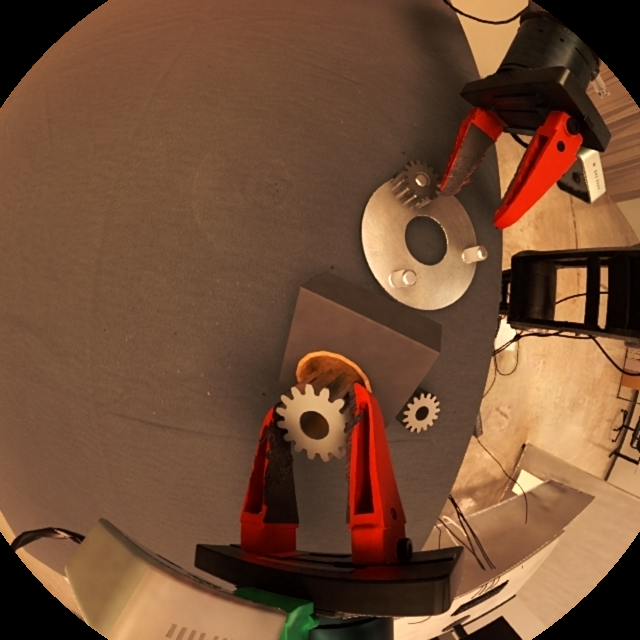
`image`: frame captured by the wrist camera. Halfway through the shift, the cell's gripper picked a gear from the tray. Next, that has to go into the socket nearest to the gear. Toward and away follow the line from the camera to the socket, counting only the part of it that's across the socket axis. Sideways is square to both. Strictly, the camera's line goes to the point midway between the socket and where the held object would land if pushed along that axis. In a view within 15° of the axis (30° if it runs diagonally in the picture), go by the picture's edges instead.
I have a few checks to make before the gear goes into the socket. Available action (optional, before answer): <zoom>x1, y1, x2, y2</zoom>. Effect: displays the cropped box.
<zoom>240, 300, 430, 490</zoom>
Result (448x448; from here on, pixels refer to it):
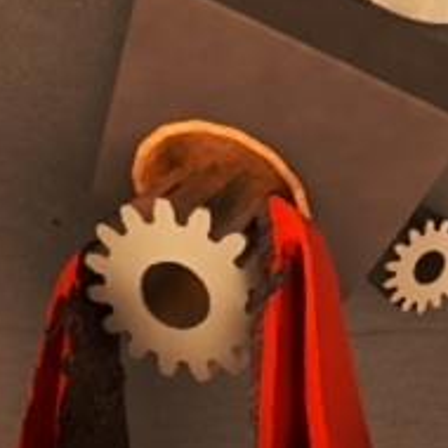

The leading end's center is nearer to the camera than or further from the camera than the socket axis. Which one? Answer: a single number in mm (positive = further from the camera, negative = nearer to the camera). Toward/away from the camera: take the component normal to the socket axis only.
-4.0

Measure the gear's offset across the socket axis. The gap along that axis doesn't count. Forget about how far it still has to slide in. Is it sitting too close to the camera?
Yes

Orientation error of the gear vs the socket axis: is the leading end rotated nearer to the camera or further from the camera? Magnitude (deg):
Further, 18°

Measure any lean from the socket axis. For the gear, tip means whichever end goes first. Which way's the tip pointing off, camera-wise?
Away from the camera.
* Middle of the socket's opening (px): [217, 202]
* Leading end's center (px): [220, 247]
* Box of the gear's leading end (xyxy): [140, 160, 307, 324]
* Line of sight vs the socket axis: 46°
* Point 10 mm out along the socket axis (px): [201, 227]
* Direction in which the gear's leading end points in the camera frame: [0.40, -0.10, 0.91]

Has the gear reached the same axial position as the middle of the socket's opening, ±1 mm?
No
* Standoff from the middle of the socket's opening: 15.8 mm
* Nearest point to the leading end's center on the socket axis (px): [191, 242]
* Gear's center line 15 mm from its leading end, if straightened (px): [193, 291]
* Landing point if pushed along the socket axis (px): [244, 206]
